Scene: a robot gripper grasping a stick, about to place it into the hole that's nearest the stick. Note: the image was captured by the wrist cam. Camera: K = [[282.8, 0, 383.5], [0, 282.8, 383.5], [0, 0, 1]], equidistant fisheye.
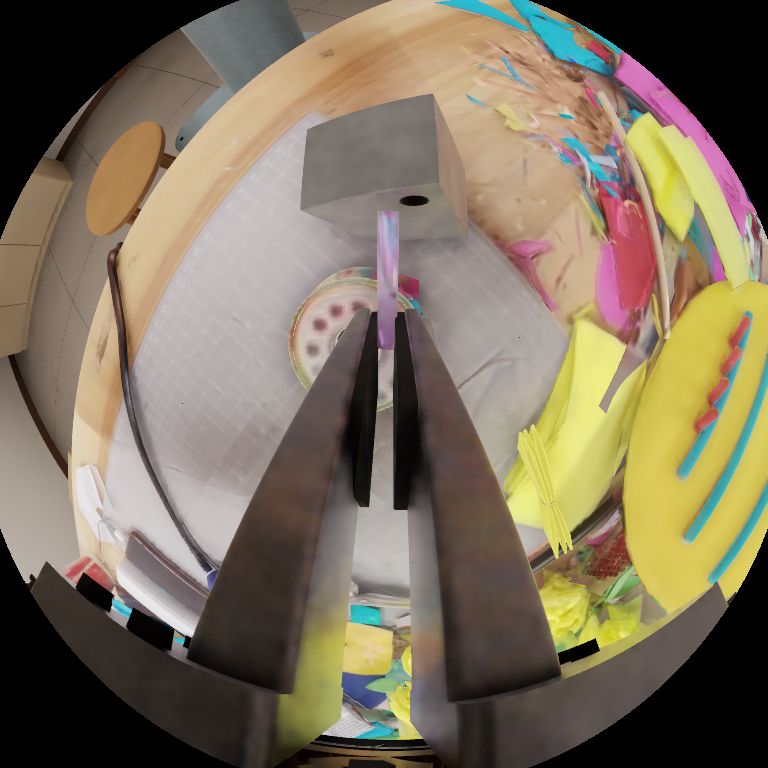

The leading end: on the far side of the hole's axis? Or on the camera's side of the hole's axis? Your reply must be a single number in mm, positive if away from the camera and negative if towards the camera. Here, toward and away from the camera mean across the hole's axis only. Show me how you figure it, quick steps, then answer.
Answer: Leading end at (388, 211), hole at (414, 201)
Gap along the axis ≈ 4.4 mm
Pushed straight in, it lands at (388, 197)
Its miss has a component of 3.4 px towards the camera
Scale that way ≈ 1.31 px/mm
Offset = 3.4 / 1.31 = 2.6 mm
=> -2.6
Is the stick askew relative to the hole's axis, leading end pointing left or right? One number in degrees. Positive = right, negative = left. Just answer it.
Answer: 1
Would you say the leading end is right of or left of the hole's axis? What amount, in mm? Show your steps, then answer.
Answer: Leading end at (388, 211), hole at (414, 201)
Gap along the axis ≈ 4.4 mm
Pushed straight in, it lands at (388, 197)
Its miss has a component of 25.9 px left
Scale that way ≈ 3.56 px/mm
Offset = 25.9 / 3.56 = 7.3 mm
=> Left, 7.3 mm
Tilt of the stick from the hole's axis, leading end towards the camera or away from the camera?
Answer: Towards
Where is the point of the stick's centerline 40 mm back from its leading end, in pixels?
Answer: (386, 345)
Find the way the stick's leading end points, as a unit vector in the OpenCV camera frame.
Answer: [0.01, -0.88, -0.47]
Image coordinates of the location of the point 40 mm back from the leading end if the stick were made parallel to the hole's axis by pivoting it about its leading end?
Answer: (388, 353)
